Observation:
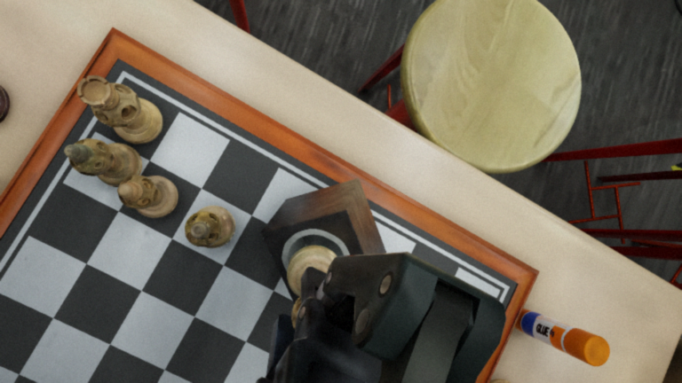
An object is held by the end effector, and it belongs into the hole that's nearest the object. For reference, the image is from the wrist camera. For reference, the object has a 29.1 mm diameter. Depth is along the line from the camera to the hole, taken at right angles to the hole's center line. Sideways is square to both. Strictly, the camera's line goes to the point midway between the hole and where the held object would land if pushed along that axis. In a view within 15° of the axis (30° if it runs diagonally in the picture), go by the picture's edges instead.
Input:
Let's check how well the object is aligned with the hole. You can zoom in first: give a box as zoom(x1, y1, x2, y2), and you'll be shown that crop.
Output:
zoom(260, 220, 360, 320)
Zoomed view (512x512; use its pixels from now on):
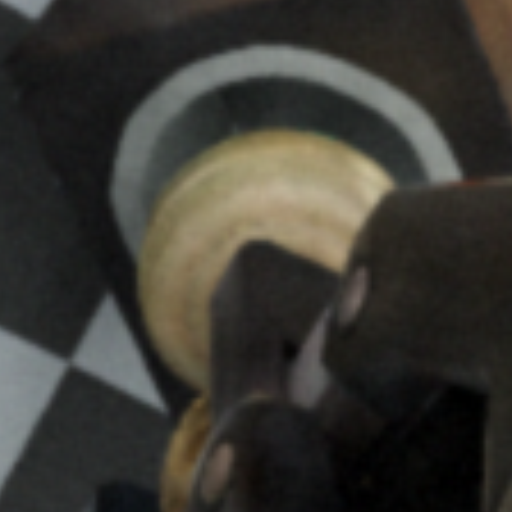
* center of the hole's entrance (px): [288, 208]
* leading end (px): [279, 247]
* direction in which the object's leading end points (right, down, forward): [-0.08, -0.28, 0.96]
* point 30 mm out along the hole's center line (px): [216, 373]
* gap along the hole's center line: 5.4 mm
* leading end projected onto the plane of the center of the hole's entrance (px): [291, 221]

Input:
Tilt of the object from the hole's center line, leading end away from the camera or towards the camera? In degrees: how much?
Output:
11° away

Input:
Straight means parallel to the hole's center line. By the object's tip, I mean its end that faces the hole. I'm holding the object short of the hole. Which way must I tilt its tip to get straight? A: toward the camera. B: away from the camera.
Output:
A

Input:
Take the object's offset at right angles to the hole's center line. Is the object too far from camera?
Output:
Yes

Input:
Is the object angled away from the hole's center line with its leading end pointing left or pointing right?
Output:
left

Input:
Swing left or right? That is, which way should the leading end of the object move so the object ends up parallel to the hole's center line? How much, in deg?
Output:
11° right

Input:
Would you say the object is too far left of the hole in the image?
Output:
No

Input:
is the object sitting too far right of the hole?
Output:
yes
